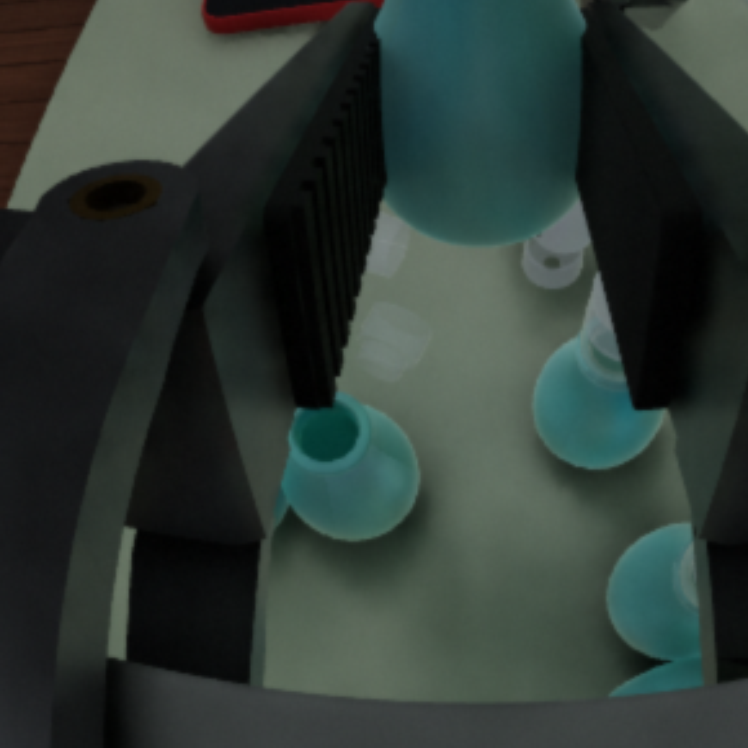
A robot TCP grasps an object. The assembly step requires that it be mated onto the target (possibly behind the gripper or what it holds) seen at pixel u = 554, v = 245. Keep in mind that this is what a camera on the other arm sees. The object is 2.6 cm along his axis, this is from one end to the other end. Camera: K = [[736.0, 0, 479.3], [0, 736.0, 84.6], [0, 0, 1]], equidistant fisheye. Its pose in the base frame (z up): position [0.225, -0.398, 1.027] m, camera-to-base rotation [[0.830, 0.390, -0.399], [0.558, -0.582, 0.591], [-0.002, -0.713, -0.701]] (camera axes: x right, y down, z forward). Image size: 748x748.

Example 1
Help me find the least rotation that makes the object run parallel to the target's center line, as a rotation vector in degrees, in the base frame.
[-1, 4, 0]
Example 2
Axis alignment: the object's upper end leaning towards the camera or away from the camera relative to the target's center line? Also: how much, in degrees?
1° away
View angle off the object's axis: 36°
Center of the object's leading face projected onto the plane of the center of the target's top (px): (561, 246)
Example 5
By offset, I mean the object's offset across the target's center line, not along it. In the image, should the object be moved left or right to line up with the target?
Left
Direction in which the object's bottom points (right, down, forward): [0.07, 0.73, 0.68]
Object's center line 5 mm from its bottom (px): (564, 218)
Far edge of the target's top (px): (558, 221)
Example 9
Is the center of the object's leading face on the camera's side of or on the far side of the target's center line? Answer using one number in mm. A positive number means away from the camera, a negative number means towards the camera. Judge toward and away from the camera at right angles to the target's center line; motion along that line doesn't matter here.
0.0
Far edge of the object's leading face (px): (567, 203)
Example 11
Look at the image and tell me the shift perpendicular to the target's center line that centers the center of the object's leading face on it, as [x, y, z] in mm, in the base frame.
[-2.0, -0.8, 0.0]
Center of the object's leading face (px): (564, 228)
